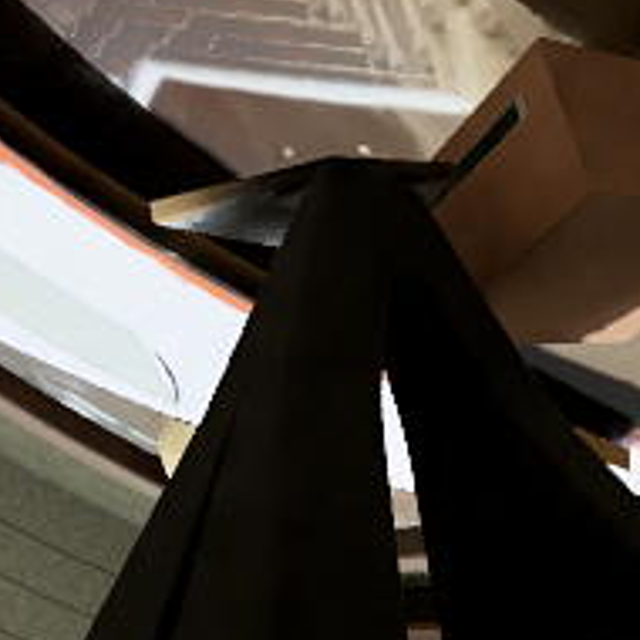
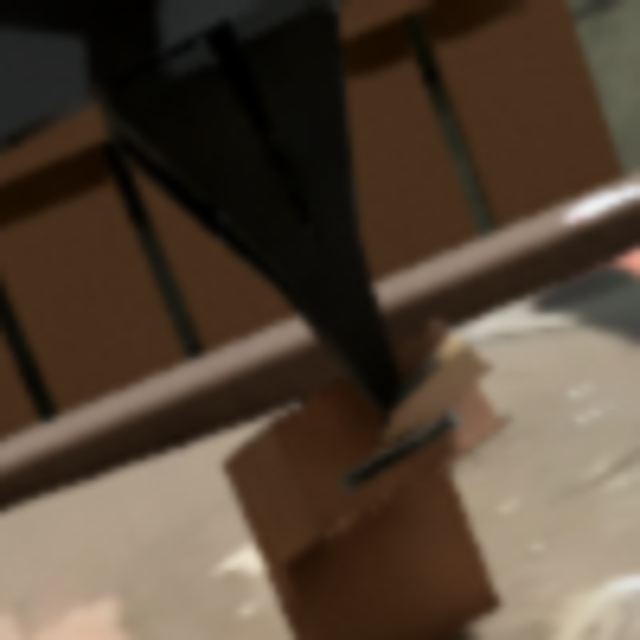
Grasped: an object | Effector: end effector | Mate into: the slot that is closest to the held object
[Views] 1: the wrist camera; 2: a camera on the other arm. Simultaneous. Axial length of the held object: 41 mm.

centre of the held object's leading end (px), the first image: (435, 200)
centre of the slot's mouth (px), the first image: (467, 164)
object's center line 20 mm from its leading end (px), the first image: (309, 210)
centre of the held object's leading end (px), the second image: (420, 422)
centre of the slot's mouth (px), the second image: (399, 450)
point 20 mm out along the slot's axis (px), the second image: (426, 431)
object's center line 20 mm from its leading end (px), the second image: (440, 382)
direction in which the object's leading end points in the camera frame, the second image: [-0.22, 0.18, 0.96]
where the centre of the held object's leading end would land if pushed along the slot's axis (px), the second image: (417, 424)
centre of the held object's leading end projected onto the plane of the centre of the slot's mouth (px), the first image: (449, 202)
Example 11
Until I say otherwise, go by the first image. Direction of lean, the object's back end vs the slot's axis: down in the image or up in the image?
down
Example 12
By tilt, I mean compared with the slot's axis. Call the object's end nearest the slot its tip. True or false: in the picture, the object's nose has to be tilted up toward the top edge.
False
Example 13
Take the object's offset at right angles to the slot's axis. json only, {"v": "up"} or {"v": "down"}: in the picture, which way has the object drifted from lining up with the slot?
{"v": "down"}
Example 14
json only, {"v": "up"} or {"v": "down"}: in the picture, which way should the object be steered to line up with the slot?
{"v": "up"}
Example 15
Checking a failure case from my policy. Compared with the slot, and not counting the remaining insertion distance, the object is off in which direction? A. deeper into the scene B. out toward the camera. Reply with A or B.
A
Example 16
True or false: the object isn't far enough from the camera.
False
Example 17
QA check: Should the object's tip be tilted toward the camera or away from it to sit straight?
The tip should be tilted 5° toward the camera.
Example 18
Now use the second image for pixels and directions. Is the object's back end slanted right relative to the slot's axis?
no
